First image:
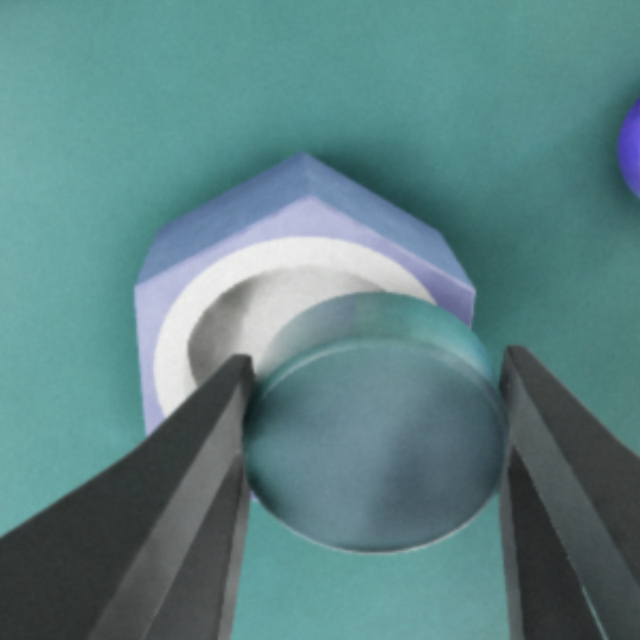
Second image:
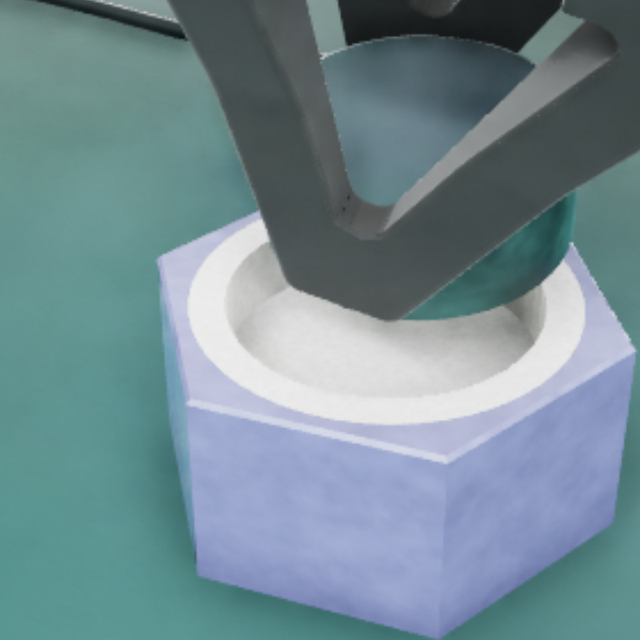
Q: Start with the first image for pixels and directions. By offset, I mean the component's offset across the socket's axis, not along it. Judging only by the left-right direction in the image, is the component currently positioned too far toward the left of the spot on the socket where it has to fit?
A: No
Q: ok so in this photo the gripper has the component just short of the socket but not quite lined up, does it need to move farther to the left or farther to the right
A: farther to the left
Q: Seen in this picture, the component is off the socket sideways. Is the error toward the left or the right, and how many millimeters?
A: Toward the right, 10.3 mm
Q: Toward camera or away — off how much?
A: 3.0 mm away from the camera.
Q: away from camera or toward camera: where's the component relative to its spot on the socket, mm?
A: away from camera, 3.0 mm
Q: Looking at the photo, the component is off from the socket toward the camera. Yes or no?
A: No
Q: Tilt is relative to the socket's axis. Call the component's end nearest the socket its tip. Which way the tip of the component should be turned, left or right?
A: It should be turned to the left.
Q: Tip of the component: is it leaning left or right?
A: Right.
